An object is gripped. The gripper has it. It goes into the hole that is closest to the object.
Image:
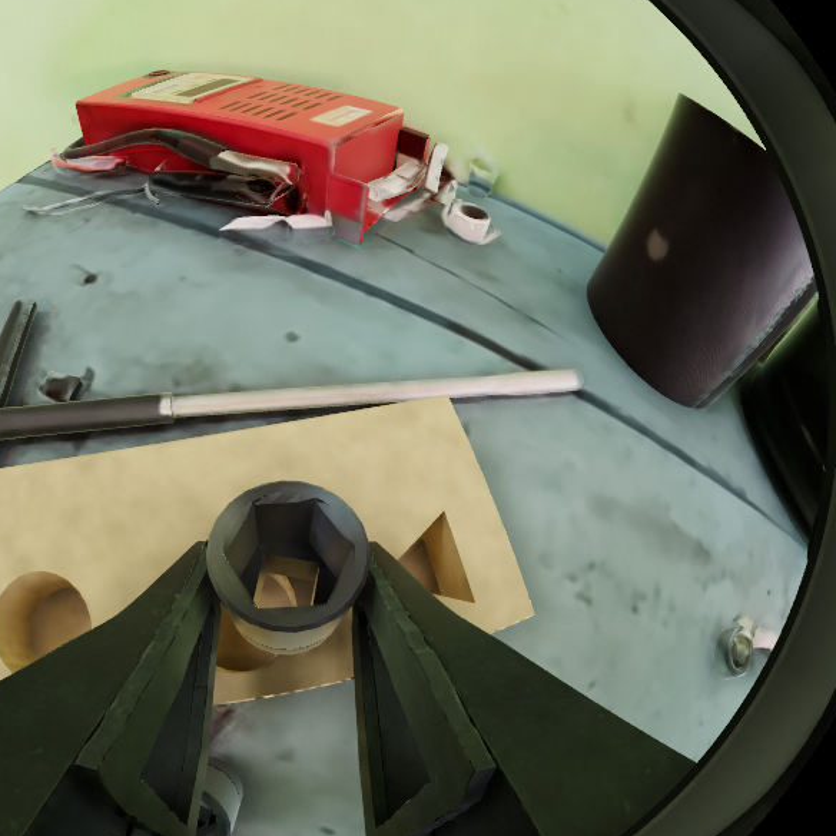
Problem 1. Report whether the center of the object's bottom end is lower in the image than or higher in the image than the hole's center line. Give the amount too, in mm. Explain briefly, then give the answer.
Lower end at (285,600), hole at (231,610)
Gap along the axis ≈ 4.3 mm
Pushed straight in, it lands at (285,602)
Its miss has a component of 8.9 px up in the image
Scale that way ≈ 3.71 px/mm
Offset = 8.9 / 3.71 = 2.4 mm
So: 2.4 mm higher
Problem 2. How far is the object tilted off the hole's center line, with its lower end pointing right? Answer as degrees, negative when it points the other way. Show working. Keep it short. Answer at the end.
Lower end at (285,600)
30 mm back along its center line: (287,564)
If it were straight, that would be at (287,577)
The difference has a component of 0.6 px right
At about 5.38 px/mm, that's 0.6 / 5.38 = 0.1 mm
Its tail end leans asin(0.1 / 30) = 0° that way
So: 0
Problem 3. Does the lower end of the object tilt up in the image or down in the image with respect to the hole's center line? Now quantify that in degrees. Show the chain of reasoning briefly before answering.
Lower end at (285,600)
30 mm back along its center line: (287,564)
If it were straight, that would be at (287,577)
The difference has a component of 13.5 px up in the image
At about 5.13 px/mm, that's 13.5 / 5.13 = 2.6 mm
Its tail end leans asin(2.6 / 30) = 5° that way, so its lower end points down in the image
So: 5° down
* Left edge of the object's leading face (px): (228,598)
